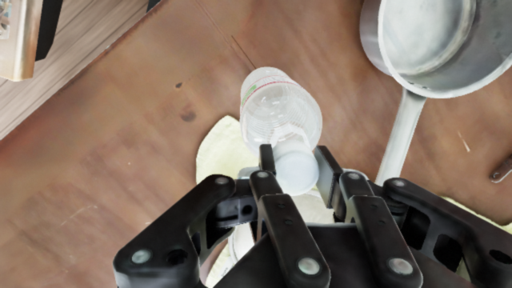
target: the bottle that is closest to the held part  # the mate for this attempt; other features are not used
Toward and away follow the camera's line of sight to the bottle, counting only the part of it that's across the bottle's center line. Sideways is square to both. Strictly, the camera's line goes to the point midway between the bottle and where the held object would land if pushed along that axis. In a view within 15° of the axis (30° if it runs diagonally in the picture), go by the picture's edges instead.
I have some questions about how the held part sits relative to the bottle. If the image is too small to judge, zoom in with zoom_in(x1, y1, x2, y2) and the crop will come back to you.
zoom_in(250, 110, 360, 220)
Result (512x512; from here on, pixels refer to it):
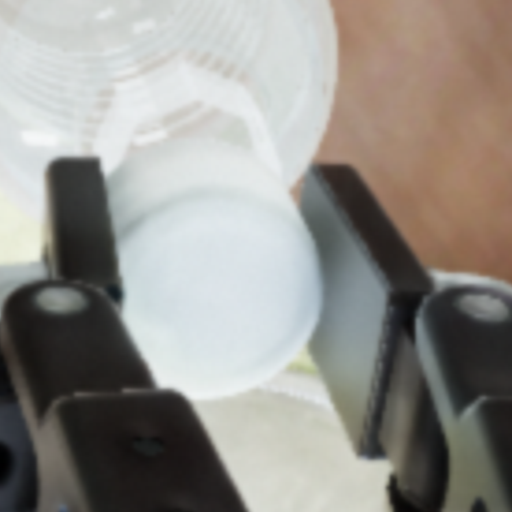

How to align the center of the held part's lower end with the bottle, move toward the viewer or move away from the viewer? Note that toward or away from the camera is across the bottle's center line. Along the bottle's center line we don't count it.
Toward

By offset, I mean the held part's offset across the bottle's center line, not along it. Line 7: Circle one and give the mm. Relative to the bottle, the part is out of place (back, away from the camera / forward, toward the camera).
Back, away from the camera, 7 mm

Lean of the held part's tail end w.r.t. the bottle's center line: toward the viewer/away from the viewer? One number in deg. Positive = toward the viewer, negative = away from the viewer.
0

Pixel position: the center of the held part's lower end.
(187, 242)

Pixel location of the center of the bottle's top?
(193, 176)

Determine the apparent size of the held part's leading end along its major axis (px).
223 px

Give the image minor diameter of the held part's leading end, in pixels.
200 px

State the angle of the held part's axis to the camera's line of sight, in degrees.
26°

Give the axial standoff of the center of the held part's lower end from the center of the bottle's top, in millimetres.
3 mm

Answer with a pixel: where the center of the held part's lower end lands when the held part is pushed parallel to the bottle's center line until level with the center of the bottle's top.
(183, 233)

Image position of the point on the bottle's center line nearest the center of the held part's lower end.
(197, 184)
